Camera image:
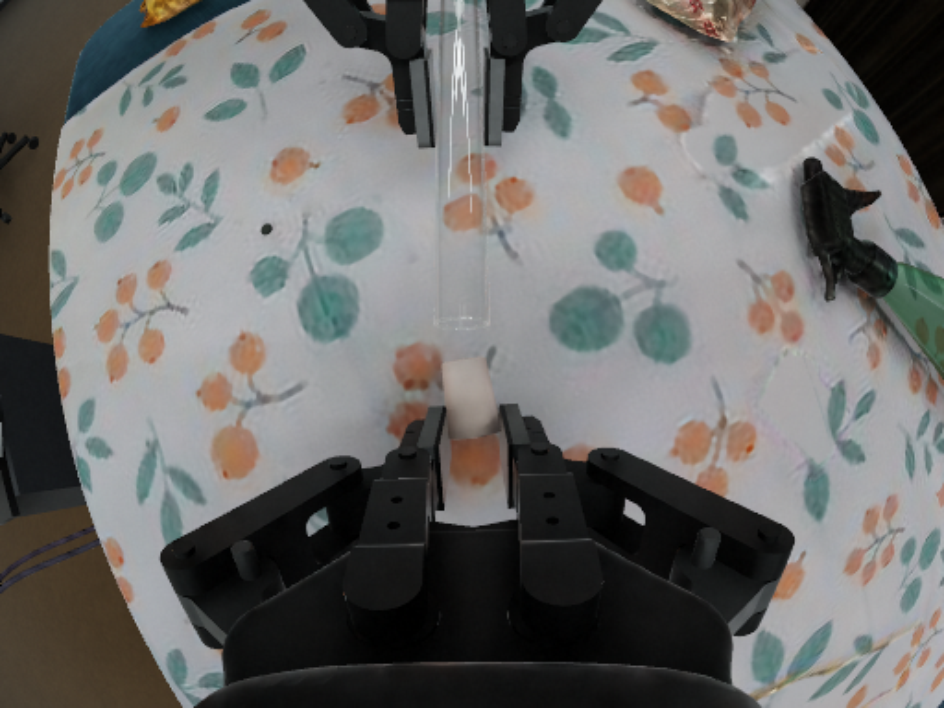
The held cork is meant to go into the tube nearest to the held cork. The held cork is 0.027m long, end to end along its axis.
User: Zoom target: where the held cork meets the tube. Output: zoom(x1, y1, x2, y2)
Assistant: zoom(360, 290, 560, 490)
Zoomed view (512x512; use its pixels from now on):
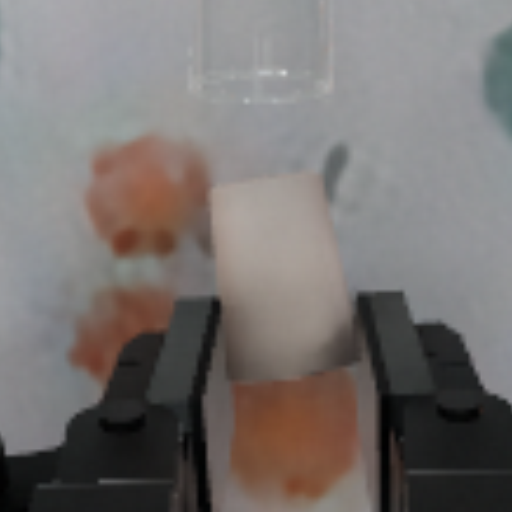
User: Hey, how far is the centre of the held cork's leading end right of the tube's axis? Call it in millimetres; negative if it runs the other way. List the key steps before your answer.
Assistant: Leading end at (264, 180), tube at (261, 91)
Gap along the axis ≈ 11.7 mm
Pushed straight in, it lands at (263, 98)
Its miss has a component of 1.7 px right
Scale that way ≈ 7.18 px/mm
Offset = 1.7 / 7.18 = 0.2 mm
So: 0.2
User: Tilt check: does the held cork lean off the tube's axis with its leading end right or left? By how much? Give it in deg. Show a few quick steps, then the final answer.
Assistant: Leading end at (264, 180)
20 mm back along its center line: (287, 321)
If it were straight, that would be at (267, 323)
The difference has a component of 20.4 px right
At about 7.19 px/mm, that's 20.4 / 7.19 = 2.8 mm
Its tail end leans asin(2.8 / 20) = 8° that way, so its leading end points left
So: left, 8°
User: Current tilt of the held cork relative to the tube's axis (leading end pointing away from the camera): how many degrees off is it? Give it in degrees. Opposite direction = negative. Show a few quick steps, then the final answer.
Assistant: If it were straight, the held cork would be seen about 83° from end-on
It's seen about 87° from end-on
Its tail end leans 87 - 83 = 4° away from the camera, so its leading end points toward the camera
So: -4
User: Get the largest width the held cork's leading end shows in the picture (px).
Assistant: 115 px
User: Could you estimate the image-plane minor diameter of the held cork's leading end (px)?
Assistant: 6 px
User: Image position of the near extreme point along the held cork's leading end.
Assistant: (265, 176)
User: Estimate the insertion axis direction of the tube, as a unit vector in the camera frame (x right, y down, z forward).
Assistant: [-0.02, -0.99, 0.13]
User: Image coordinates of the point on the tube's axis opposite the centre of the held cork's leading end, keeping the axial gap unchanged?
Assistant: (262, 175)
